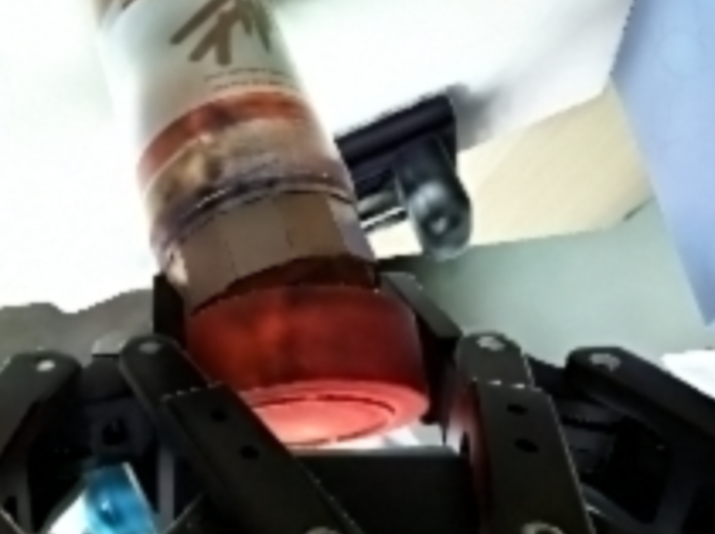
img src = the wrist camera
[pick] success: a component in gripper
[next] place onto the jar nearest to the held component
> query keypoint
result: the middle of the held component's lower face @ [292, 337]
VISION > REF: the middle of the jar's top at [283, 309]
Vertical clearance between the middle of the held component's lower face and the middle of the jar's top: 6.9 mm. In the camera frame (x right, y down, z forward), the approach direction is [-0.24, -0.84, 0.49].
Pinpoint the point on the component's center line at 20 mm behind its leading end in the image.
[302, 422]
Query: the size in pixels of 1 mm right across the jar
4.3
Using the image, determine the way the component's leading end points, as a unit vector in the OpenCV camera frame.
[-0.03, -0.87, 0.48]
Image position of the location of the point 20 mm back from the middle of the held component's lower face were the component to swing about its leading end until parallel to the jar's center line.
[321, 419]
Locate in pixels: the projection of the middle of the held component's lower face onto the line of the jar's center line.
[292, 335]
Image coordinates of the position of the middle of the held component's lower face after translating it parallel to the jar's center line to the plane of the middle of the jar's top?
[283, 311]
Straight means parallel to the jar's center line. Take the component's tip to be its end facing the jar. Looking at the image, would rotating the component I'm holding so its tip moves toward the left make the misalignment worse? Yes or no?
No
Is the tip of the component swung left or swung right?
It's swung right.
